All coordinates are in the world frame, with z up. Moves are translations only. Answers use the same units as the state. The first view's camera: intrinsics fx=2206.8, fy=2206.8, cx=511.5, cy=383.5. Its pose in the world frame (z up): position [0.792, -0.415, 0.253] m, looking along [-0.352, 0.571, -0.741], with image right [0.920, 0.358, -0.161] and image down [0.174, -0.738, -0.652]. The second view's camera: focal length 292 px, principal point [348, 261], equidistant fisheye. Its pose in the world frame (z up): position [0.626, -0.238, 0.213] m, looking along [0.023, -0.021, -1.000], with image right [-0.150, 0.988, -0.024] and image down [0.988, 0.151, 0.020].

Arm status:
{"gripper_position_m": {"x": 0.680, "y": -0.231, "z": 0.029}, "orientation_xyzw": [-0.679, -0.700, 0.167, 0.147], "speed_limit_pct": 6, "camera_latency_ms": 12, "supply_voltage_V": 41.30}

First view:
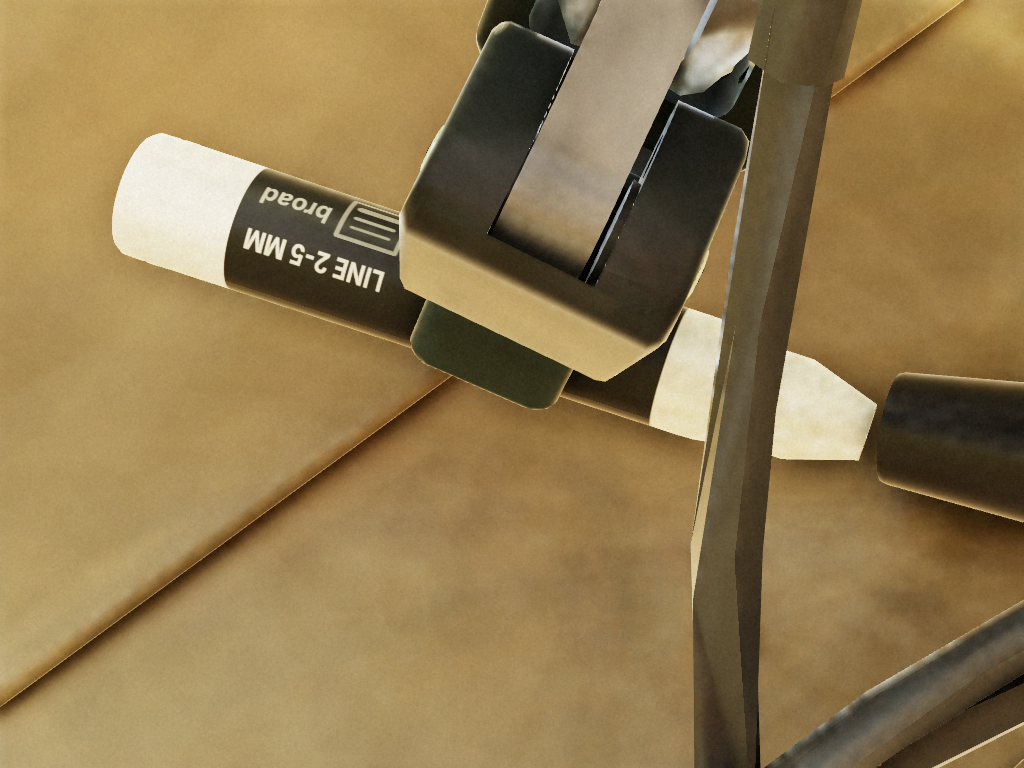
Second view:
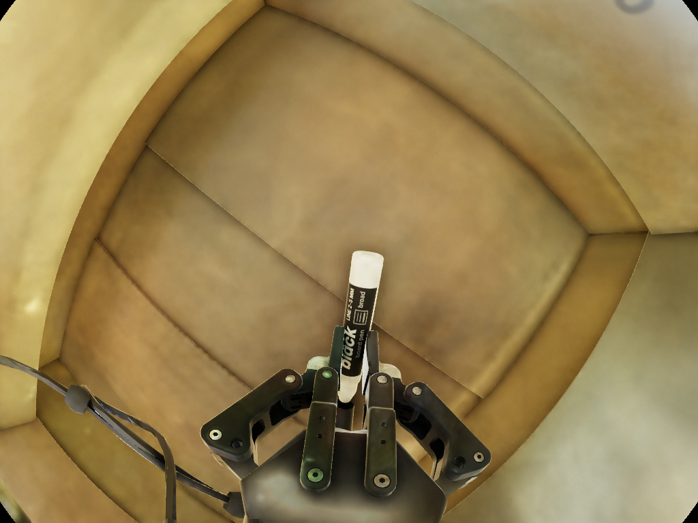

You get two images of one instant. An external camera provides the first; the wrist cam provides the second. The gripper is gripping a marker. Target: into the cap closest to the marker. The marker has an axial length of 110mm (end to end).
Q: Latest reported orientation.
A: [-0.679, -0.700, 0.167, 0.147]
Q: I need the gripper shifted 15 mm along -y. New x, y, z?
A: {"x": 0.680, "y": -0.246, "z": 0.029}
